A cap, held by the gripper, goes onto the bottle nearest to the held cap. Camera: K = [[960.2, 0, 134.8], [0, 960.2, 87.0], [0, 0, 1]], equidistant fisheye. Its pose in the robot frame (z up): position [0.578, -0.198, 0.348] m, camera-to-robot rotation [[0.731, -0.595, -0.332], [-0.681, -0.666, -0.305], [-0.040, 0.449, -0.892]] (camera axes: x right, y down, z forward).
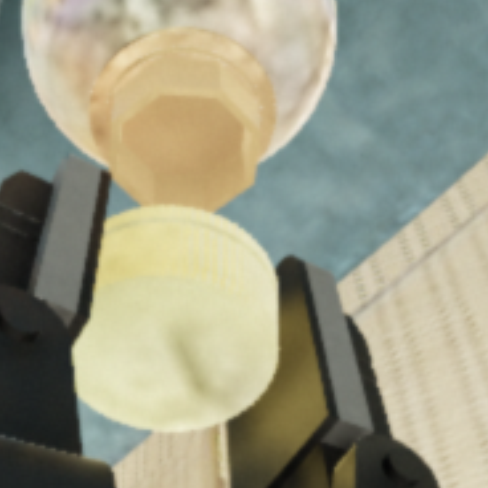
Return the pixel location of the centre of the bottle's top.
(184, 153)
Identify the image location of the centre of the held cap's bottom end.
(170, 292)
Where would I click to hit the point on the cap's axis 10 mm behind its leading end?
(165, 339)
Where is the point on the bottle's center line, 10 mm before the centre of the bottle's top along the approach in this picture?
(184, 188)
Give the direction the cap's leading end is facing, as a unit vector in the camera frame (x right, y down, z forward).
[0.09, -0.46, 0.88]
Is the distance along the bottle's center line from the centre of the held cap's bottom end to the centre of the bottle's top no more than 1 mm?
No
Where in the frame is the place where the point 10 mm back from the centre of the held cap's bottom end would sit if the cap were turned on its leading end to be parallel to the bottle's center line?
(169, 338)
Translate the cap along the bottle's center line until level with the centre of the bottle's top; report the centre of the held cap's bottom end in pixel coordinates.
(171, 201)
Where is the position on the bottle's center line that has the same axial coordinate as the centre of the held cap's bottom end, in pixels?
(184, 240)
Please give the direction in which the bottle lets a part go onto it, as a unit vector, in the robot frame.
[0.00, 0.00, -1.00]
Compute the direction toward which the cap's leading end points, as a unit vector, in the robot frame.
[0.05, -0.02, -1.00]
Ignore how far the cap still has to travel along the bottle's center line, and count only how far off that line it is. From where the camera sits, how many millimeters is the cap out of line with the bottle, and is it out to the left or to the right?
2.0 mm, to the left
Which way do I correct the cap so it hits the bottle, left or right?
right
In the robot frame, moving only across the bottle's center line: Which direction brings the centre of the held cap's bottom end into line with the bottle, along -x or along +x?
+x
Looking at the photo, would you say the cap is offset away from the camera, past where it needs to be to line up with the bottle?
Yes
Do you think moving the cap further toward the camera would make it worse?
No
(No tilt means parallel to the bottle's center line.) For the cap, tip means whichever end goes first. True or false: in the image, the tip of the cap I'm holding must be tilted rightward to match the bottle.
False
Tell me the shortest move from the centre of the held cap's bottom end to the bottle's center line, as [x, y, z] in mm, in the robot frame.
[7.5, 5.4, 0.0]
